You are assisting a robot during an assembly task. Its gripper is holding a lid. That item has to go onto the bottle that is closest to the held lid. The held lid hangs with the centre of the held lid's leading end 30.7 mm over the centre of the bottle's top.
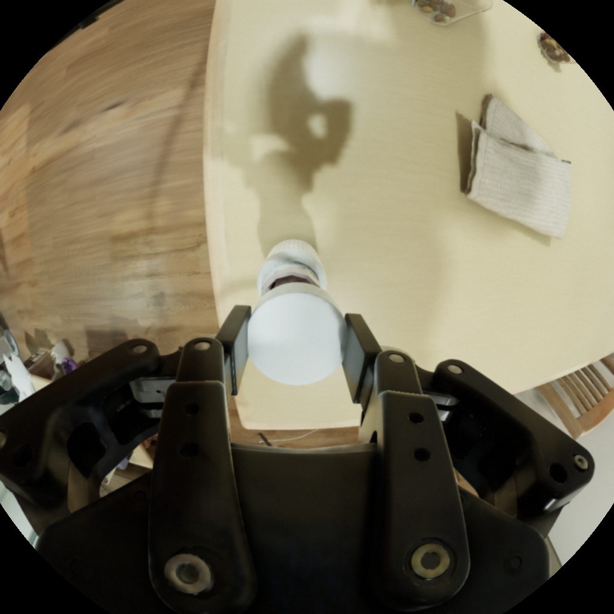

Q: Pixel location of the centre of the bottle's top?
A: (291, 303)

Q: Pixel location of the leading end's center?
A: (297, 327)

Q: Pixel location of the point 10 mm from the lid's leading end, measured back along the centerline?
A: (297, 336)

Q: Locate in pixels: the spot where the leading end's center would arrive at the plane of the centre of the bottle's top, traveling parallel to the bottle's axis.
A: (297, 303)

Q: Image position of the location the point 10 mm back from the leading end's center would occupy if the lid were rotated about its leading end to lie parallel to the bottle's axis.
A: (297, 338)

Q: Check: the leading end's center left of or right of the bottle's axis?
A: right

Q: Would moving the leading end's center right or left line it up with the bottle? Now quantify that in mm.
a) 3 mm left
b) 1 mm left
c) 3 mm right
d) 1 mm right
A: a

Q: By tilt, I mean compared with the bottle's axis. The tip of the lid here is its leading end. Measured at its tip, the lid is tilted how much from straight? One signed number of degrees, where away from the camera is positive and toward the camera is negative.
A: +4°

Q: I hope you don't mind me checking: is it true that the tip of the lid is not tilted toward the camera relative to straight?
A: Yes

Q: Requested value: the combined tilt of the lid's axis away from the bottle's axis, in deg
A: 4
